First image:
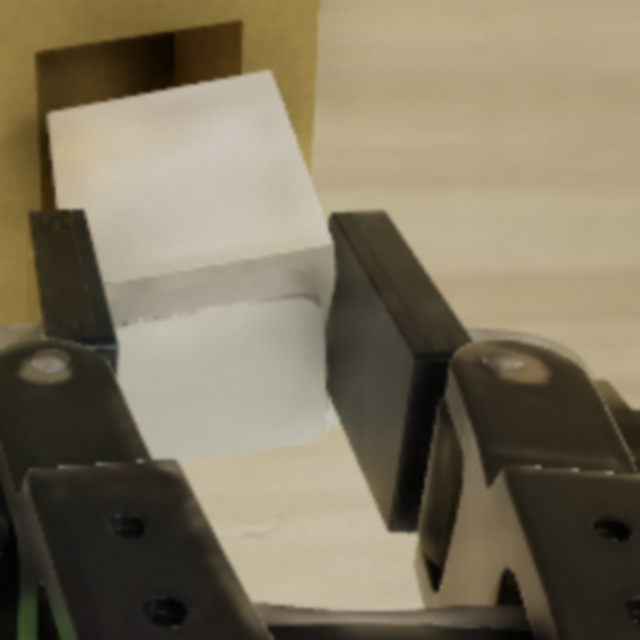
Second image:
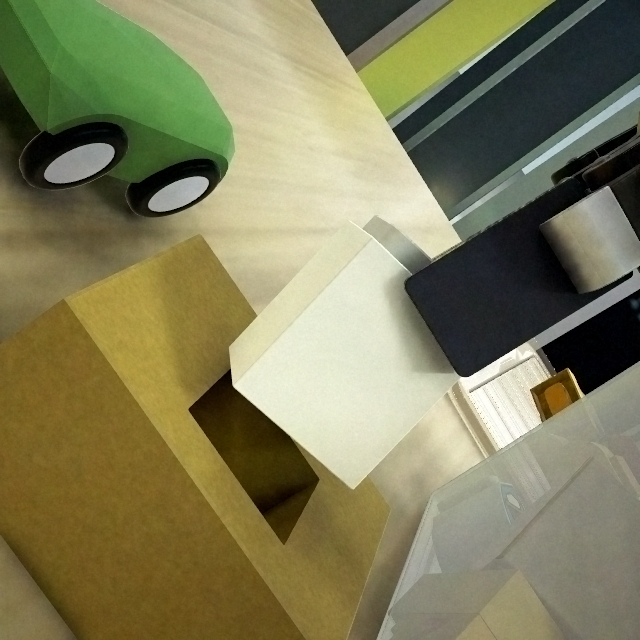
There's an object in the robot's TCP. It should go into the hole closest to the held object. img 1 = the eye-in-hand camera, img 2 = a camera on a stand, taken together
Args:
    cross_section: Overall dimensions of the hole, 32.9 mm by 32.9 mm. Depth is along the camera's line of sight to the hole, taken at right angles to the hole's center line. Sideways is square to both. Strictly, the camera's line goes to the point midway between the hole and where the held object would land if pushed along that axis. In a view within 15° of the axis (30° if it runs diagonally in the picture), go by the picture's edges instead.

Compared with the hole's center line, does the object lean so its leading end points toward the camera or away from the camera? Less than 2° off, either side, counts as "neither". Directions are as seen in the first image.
neither
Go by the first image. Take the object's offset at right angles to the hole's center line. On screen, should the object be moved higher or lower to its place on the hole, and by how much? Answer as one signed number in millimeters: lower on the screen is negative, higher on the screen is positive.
+1.3 mm
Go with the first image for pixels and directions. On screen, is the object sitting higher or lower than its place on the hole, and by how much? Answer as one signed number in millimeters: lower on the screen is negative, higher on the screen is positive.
-1.3 mm
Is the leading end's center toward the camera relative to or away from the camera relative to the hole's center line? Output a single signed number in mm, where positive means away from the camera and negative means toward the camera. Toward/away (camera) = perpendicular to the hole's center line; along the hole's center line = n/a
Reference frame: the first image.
2.7
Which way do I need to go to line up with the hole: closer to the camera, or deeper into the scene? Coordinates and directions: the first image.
Closer to the camera.
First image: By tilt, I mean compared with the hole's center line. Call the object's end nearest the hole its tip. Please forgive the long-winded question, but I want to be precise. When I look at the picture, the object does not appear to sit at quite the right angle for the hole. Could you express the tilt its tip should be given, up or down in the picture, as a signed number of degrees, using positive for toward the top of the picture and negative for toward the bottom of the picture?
-20°
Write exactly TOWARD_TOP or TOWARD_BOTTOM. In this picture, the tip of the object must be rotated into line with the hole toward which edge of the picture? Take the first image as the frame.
TOWARD_BOTTOM
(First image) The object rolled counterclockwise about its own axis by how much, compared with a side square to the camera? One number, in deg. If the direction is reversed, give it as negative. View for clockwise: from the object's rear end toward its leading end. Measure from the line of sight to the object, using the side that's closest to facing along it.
-3
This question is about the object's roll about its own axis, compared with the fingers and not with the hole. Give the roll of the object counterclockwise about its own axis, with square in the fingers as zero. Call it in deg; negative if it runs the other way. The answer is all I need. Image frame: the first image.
12
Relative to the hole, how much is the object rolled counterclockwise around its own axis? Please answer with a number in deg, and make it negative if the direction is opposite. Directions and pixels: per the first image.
11
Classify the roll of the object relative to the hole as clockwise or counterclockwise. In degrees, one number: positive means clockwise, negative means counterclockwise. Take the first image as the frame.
-11
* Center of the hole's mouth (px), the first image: x=141, y=138
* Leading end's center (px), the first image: x=171, y=178
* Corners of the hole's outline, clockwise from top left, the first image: x=35, y=51, x=243, y=19, x=237, y=216, x=43, y=252
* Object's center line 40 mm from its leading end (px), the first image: x=214, y=370
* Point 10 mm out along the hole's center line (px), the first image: x=167, y=162
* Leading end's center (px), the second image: x=286, y=415
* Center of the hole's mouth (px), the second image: x=259, y=447
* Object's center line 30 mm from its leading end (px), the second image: x=386, y=309
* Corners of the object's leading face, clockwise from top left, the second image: x=228, y=347, x=332, y=438, x=352, y=491, x=231, y=386
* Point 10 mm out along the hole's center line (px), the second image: x=296, y=424
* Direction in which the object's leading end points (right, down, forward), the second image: [-0.68, 0.73, 0.07]
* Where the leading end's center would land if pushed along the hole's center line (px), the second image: x=250, y=437
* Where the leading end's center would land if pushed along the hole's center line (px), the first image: x=146, y=154
